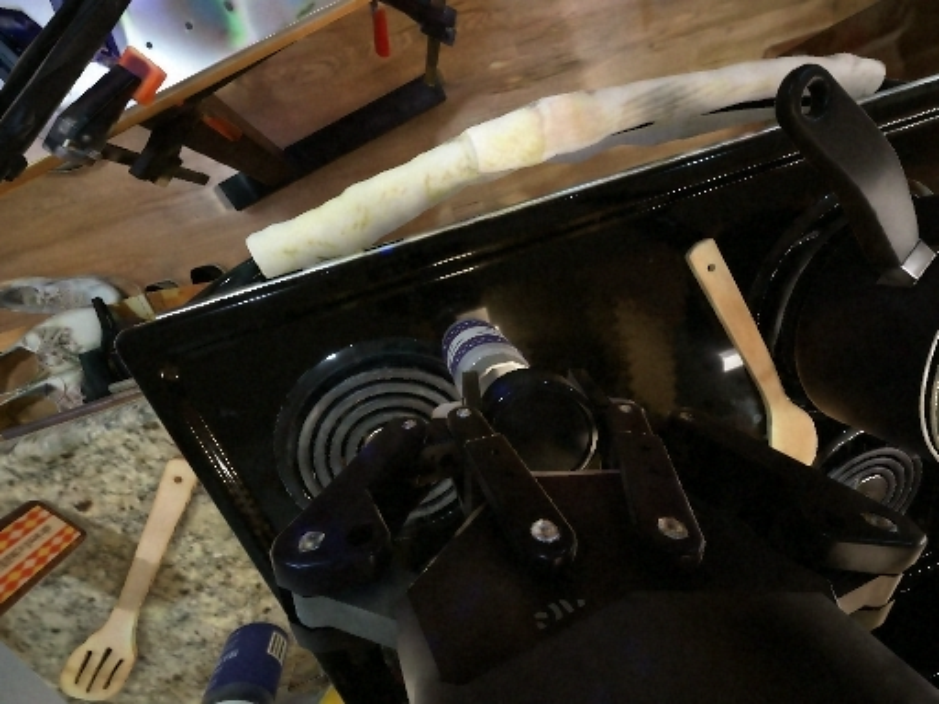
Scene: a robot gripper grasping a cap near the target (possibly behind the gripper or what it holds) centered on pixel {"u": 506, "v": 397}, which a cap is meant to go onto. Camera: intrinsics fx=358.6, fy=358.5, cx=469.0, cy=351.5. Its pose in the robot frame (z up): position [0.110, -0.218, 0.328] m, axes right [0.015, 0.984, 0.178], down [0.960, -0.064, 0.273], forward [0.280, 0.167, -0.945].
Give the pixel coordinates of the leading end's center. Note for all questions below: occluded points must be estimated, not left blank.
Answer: (529, 416)
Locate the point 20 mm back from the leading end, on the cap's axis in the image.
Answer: (539, 437)
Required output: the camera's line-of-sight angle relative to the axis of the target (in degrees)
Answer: 28 degrees
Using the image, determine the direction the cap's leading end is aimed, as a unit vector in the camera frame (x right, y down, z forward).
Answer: [-0.04, -0.21, 0.98]
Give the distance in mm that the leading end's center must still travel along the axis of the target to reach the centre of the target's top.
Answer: 33.8 mm
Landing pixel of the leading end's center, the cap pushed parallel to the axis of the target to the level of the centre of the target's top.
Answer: (507, 387)
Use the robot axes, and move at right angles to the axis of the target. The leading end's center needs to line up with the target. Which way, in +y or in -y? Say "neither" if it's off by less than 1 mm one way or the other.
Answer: neither
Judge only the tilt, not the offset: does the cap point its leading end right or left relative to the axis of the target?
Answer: Right
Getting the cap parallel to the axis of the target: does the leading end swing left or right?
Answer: Left
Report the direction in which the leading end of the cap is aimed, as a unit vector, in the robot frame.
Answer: [0.07, 0.14, -0.99]
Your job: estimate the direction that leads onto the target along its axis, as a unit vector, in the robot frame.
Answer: [0.00, 0.00, -1.00]
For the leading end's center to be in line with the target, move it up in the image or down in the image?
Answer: Down
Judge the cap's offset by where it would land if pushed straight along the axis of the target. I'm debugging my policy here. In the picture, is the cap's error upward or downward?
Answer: Upward
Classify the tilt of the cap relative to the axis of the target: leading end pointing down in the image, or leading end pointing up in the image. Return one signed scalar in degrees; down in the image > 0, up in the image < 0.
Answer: 4
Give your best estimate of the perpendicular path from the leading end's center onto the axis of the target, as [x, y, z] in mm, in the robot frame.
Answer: [5.6, -0.3, 0.0]
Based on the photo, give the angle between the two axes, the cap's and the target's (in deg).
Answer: 9 degrees
